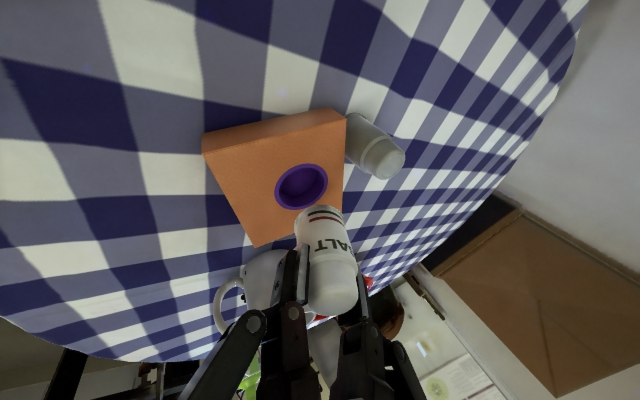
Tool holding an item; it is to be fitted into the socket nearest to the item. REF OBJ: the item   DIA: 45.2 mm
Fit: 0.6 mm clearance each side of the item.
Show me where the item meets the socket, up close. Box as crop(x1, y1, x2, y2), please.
crop(220, 120, 420, 320)
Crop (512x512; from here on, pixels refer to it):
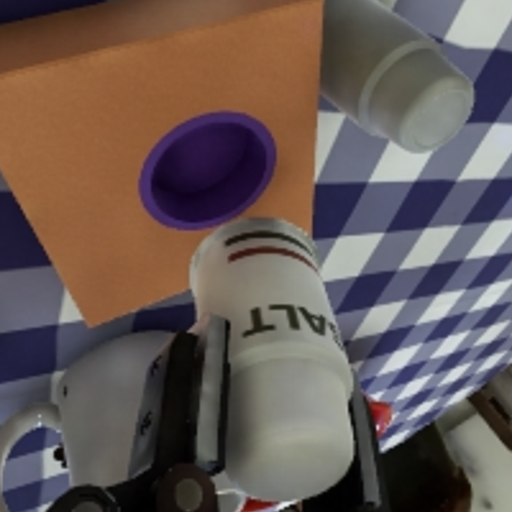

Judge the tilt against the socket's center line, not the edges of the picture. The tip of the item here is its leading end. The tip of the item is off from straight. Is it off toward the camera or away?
away

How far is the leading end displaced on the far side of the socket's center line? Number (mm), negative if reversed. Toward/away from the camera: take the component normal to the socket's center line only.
13.4

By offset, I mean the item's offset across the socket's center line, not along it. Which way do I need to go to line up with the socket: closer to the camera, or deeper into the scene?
Closer to the camera.

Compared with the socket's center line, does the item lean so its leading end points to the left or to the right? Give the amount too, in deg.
Right, 11.9 deg

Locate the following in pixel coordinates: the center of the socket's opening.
(211,175)

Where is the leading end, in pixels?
(255,270)

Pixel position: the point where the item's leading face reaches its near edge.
(230,220)

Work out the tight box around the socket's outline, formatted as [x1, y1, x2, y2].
[150, 122, 266, 222]

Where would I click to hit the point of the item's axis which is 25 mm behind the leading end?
(264,322)

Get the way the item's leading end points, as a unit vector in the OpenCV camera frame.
[-0.12, -0.51, 0.85]

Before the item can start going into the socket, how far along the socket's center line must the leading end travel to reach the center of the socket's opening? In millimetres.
37.8 mm

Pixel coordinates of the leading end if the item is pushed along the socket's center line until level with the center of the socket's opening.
(215,202)

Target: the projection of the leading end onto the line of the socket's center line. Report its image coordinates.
(252,244)
